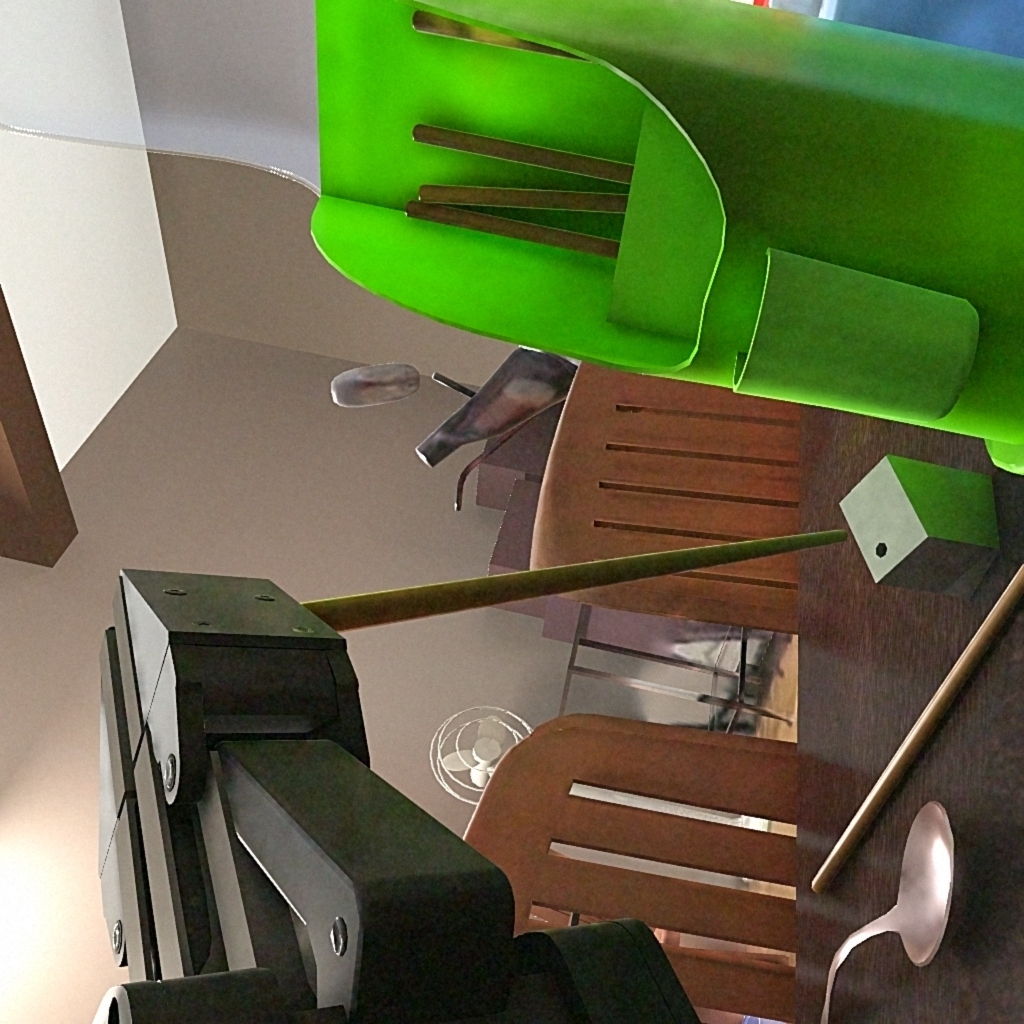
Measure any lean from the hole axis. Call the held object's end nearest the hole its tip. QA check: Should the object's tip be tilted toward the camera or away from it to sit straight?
The tip should be tilted 22.2° toward the camera.
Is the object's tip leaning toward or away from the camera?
It's leaning away from the camera.
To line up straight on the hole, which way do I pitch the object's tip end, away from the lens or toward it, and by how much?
Toward the lens, 22.2°
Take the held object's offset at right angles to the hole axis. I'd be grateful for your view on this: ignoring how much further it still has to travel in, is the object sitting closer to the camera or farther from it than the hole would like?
closer
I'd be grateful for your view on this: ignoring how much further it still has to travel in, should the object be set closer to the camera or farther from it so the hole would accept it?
farther
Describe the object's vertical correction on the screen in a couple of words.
Move it down
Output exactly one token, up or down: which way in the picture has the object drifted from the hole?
up
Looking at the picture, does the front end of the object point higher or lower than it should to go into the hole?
higher
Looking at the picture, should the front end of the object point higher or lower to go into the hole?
lower
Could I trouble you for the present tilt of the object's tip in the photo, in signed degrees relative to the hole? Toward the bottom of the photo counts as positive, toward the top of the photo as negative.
-9.0°
